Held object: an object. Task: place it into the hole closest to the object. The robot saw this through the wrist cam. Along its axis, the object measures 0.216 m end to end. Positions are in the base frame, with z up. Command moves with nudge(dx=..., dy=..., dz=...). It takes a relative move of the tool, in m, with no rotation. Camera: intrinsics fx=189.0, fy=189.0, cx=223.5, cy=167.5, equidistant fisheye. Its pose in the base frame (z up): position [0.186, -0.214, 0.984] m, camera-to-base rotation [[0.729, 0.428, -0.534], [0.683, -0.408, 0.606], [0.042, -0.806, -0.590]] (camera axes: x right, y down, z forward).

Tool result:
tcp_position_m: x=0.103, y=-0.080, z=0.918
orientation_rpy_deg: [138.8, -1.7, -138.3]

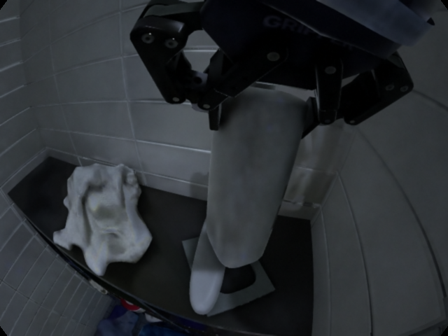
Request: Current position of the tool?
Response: x=0.103, y=-0.080, z=0.918
